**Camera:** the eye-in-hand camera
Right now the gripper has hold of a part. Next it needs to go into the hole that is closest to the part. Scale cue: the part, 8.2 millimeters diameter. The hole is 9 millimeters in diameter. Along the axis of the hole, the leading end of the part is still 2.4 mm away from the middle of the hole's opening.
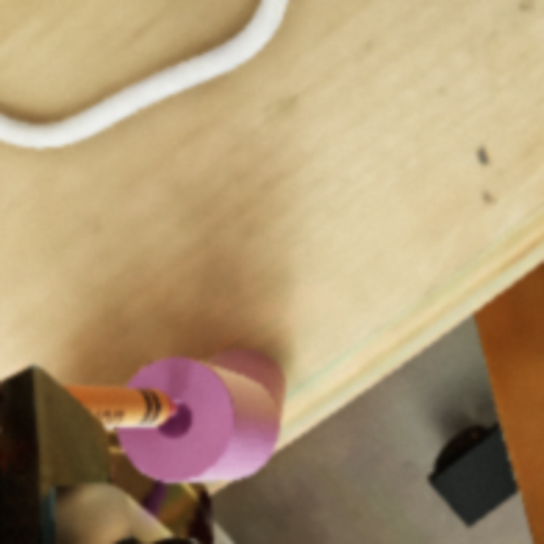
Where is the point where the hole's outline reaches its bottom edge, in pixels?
[170, 438]

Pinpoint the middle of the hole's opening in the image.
[173, 419]

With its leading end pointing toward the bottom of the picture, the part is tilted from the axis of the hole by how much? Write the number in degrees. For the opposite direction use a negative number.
-3

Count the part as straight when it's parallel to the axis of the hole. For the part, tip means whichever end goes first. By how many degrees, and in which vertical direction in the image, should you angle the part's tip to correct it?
3° down

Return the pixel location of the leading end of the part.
[170, 407]

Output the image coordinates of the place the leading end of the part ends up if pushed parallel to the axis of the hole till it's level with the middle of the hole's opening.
[173, 407]

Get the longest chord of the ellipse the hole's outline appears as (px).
39 px

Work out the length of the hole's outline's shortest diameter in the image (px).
36 px

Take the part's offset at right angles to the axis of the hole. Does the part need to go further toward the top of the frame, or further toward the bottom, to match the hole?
Further toward the bottom

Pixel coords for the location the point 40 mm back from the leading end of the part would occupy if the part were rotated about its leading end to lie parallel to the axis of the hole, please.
[102, 395]

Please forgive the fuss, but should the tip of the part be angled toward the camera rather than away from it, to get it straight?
No

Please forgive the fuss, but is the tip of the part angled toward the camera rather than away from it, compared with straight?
Yes

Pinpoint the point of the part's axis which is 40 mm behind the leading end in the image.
[94, 407]
